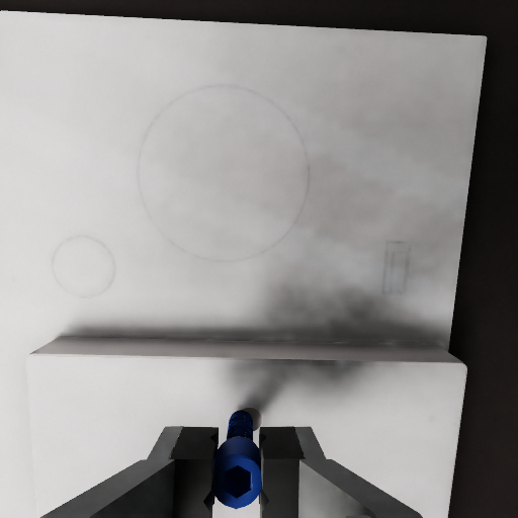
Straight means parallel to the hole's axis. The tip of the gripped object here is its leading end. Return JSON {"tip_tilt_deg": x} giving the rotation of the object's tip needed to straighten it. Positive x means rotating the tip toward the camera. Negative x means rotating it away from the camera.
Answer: {"tip_tilt_deg": 10.9}

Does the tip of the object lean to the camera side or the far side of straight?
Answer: It leans to the far side, by 10.9°.

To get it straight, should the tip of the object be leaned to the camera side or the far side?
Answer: Lean it 10.9° to the camera side.

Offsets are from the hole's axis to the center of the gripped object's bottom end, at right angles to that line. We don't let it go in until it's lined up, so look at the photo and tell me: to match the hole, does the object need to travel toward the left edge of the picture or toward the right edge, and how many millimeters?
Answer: Toward the right edge, 2.9 mm

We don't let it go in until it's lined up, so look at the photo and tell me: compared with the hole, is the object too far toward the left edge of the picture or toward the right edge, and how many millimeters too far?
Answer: Toward the left edge, 2.9 mm

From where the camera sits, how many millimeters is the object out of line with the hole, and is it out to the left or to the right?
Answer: 2.9 mm, to the left
